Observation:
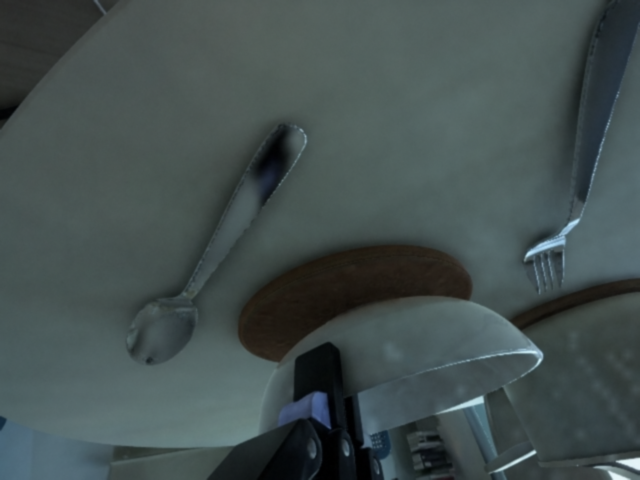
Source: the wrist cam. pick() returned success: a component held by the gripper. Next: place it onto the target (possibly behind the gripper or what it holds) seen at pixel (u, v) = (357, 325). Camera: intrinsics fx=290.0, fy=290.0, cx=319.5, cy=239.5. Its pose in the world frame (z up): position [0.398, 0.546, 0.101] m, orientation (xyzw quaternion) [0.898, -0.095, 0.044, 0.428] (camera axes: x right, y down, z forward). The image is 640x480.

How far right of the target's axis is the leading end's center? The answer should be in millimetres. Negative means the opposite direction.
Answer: +9.1
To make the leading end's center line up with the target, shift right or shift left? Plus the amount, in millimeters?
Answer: Left, 9.1 mm
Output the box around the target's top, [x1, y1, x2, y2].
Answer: [238, 256, 473, 365]
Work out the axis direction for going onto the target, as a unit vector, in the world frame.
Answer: [0.00, 0.00, -1.00]
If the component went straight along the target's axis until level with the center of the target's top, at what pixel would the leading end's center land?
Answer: x=366, y=318
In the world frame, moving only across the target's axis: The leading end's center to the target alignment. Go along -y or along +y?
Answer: -y
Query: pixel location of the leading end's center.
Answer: x=369, y=329
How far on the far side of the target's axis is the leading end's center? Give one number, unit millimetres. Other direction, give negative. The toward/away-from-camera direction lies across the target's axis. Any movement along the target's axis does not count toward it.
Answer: -9.7
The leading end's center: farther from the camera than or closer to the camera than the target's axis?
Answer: Closer
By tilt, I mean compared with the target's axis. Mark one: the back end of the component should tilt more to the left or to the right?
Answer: left
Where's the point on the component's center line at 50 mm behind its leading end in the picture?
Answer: x=395, y=400
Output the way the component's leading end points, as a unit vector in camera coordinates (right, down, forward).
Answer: [-0.22, -0.74, 0.64]
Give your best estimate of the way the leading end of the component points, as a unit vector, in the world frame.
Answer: [-0.07, -0.01, -1.00]
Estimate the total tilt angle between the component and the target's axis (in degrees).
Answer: 3.8°
